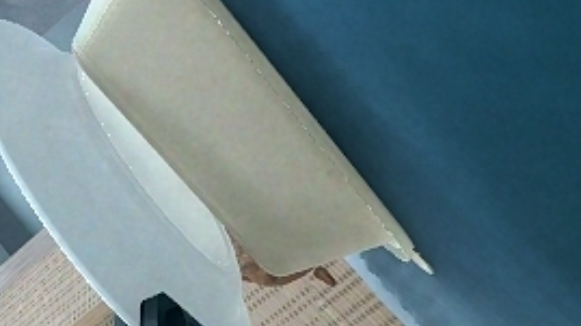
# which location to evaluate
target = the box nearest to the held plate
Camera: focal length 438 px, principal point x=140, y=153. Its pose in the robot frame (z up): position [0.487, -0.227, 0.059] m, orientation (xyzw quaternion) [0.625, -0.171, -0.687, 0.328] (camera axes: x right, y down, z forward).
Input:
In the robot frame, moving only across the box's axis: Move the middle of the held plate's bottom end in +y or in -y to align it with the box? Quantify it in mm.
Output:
-y, 1 mm
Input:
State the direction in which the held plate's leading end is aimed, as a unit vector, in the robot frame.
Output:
[0.06, -0.05, -1.00]
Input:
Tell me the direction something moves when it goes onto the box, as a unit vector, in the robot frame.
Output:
[0.00, 0.00, -1.00]
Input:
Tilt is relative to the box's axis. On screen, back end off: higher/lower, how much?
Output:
Higher, 3.7°
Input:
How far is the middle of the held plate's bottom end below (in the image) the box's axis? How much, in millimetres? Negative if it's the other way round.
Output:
-1
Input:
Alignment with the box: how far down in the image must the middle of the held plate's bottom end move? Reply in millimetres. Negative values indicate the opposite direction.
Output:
1
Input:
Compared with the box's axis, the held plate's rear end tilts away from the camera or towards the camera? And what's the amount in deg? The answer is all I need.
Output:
Away, 2.8°
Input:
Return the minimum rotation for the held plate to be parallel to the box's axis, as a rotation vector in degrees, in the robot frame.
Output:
[3, 4, 0]
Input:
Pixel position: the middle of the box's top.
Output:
x=171, y=155
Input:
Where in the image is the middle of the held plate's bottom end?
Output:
x=161, y=161
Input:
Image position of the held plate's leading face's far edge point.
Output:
x=175, y=150
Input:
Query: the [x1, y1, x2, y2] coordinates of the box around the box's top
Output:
[66, 52, 276, 286]
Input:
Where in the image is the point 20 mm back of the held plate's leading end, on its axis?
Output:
x=130, y=184
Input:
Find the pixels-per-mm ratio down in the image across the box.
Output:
2.0
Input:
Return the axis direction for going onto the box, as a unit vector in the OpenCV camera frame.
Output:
[0.75, -0.65, -0.16]
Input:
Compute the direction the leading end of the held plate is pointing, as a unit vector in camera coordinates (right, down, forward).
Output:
[0.78, -0.59, -0.21]
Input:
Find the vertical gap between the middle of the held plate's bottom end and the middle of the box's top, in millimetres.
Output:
6 mm
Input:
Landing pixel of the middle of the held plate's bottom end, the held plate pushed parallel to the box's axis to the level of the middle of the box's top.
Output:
x=170, y=153
